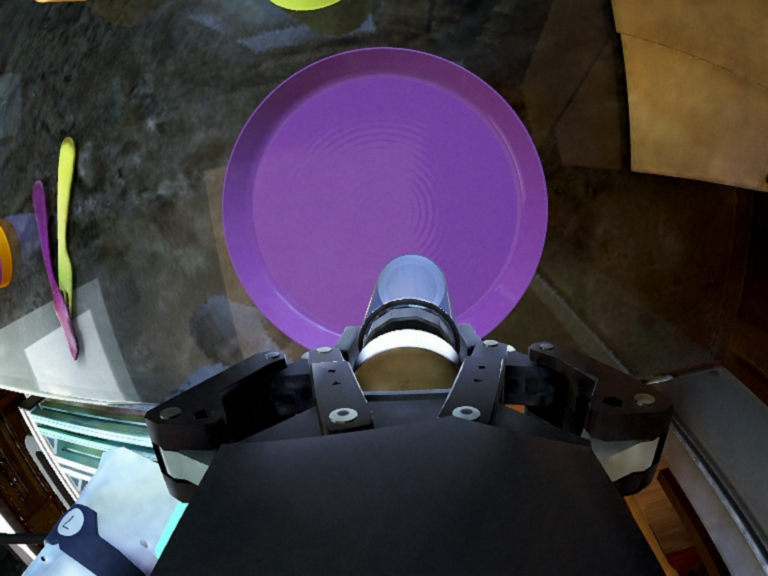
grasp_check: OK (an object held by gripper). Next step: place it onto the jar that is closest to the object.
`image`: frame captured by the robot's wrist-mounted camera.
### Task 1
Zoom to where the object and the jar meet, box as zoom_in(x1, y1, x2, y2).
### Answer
zoom_in(300, 260, 490, 450)
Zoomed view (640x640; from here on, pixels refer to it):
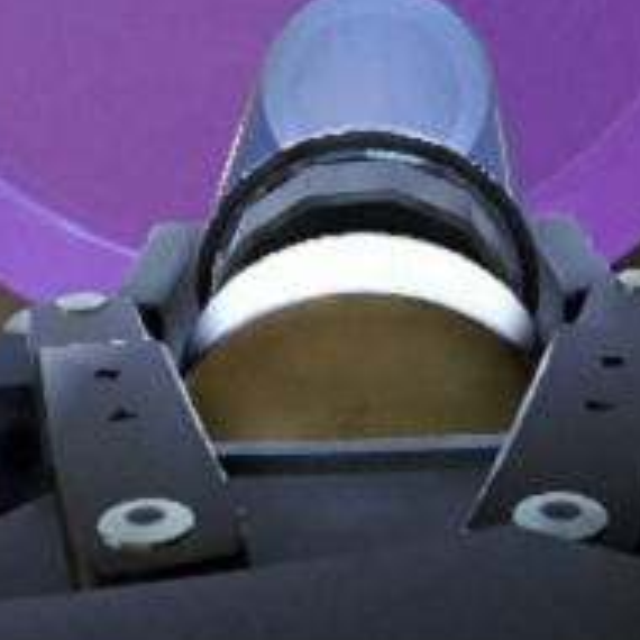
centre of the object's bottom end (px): (364, 402)
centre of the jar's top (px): (365, 333)
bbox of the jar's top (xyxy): [209, 188, 522, 461]
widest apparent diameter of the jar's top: 314 px
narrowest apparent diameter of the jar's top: 271 px
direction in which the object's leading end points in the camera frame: [0.06, -0.33, 0.94]
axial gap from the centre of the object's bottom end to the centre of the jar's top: 6.5 mm
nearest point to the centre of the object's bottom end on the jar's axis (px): (364, 361)
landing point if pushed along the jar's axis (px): (365, 373)
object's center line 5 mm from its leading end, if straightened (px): (363, 426)
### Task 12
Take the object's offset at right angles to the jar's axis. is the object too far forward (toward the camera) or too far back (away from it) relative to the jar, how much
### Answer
too far back, 5.5 mm
